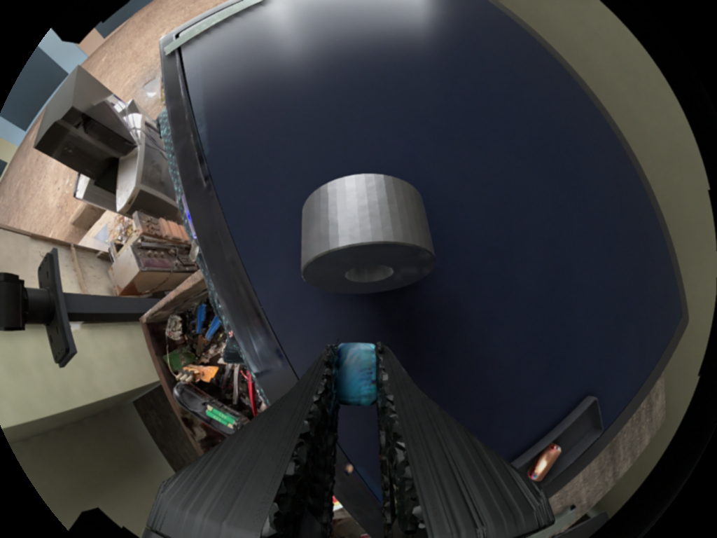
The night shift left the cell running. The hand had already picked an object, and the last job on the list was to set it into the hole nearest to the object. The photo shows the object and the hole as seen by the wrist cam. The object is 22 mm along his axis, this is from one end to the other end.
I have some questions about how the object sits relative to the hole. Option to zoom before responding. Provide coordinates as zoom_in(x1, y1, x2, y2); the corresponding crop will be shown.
zoom_in(240, 200, 490, 450)
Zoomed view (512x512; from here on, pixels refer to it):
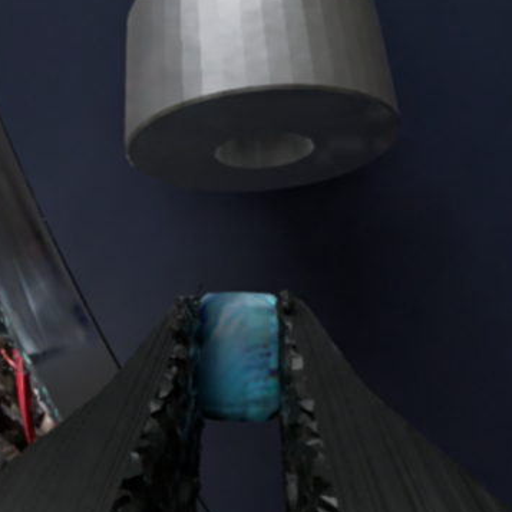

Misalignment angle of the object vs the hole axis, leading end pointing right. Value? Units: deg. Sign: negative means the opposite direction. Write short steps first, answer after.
Leading end at [240, 296]
20 mm back along its center line: [238, 406]
If it were straight, that would be at [249, 406]
The difference has a component of 10.4 px left
At about 5.73 px/mm, that's 10.4 / 5.73 = 1.8 mm
Its rear end leans asin(1.8 / 20) = 5° that way, so its leading end points right
=> 5

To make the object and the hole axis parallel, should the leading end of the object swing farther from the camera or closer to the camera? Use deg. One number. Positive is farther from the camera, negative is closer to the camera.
0

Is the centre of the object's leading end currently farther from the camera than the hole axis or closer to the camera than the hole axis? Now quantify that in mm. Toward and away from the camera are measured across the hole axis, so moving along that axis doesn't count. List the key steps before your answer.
Leading end at [240, 296], hole at [264, 151]
Gap along the axis ≈ 30.0 mm
Pushed straight in, it lands at [228, 140]
Its miss has a component of 14.2 px closer to the camera
Scale that way ≈ 1.81 px/mm
Offset = 14.2 / 1.81 = 7.8 mm
=> Closer, 7.8 mm

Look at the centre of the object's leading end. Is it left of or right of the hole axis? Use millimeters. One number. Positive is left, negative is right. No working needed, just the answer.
7.0

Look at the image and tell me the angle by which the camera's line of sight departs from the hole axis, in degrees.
69°

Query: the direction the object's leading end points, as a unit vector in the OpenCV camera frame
[0.01, -0.93, 0.37]

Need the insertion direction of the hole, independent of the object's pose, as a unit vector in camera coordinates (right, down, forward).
[-0.08, -0.93, 0.37]

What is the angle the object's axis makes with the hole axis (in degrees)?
5°
